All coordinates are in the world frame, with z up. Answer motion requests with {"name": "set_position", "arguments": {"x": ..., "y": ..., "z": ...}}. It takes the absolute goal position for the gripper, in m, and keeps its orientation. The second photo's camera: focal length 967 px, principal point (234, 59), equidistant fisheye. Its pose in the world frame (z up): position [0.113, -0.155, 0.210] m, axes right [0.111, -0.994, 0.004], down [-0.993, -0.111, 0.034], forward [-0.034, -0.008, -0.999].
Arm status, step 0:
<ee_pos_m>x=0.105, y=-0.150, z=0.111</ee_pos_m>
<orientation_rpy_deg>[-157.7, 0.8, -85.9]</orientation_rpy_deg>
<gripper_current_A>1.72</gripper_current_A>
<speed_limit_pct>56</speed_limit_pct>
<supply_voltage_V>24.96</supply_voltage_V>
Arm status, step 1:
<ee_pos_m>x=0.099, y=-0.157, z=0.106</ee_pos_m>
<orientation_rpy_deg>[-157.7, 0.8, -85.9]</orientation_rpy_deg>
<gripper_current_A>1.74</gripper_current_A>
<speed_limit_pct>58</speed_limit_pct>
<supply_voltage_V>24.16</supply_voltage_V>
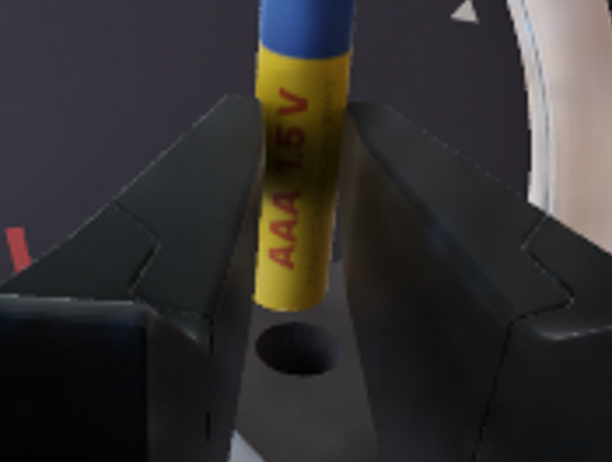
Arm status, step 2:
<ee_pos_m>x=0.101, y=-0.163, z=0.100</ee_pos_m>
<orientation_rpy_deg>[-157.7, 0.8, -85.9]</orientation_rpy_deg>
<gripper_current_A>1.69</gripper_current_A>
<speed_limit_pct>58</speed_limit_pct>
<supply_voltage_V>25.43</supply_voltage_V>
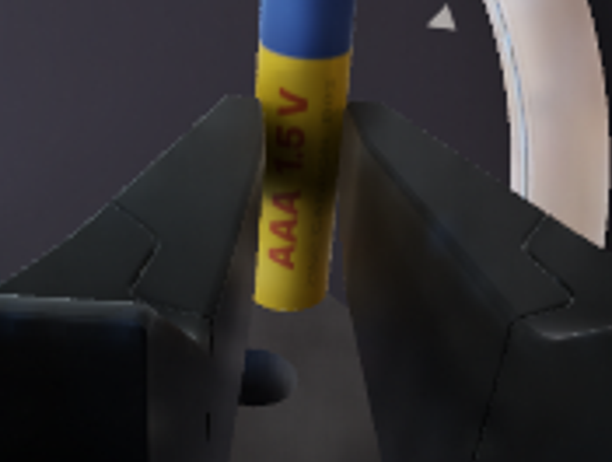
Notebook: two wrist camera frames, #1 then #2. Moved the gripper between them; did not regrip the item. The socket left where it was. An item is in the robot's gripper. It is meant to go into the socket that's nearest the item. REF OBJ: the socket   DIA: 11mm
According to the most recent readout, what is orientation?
[-157.7, 0.8, -85.9]
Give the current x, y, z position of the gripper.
x=0.101, y=-0.163, z=0.100
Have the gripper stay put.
{"name": "set_position", "arguments": {"x": 0.101, "y": -0.163, "z": 0.100}}
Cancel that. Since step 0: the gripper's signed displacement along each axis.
x=-0.004, y=-0.013, z=-0.011
